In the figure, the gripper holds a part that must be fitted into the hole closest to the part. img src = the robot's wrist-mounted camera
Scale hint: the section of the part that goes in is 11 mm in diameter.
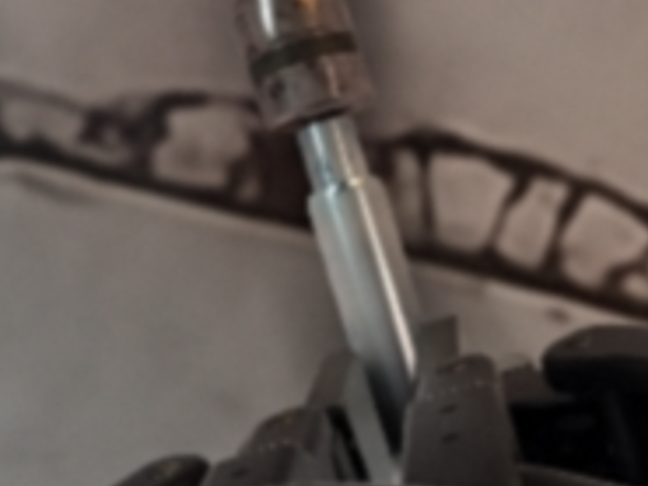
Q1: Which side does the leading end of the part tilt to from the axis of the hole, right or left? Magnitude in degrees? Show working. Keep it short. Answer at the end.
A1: Leading end at (324, 127)
50 mm back along its center line: (400, 376)
If it were straight, that would be at (404, 373)
The difference has a component of 3.8 px left
At about 5.07 px/mm, that's 3.8 / 5.07 = 0.7 mm
Its tail end leans asin(0.7 / 50) = 1° that way, so its leading end points right
So: Right, 1°
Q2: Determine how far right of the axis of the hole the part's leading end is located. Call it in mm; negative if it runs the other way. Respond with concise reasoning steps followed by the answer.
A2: Leading end at (324, 127), hole at (322, 116)
Gap along the axis ≈ 2.4 mm
Pushed straight in, it lands at (320, 115)
Its miss has a component of 0.8 px left
Scale that way ≈ 5.19 px/mm
Offset = 0.8 / 5.19 = 0.2 mm
So: -0.2
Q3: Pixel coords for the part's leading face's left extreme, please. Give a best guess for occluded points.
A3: (297, 135)
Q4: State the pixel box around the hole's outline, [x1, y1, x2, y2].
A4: [290, 105, 352, 127]
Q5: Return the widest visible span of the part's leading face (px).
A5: 57 px
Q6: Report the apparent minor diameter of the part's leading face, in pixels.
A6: 13 px
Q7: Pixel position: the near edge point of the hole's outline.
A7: (320, 111)
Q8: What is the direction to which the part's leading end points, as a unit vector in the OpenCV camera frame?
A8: [-0.29, -0.95, -0.06]
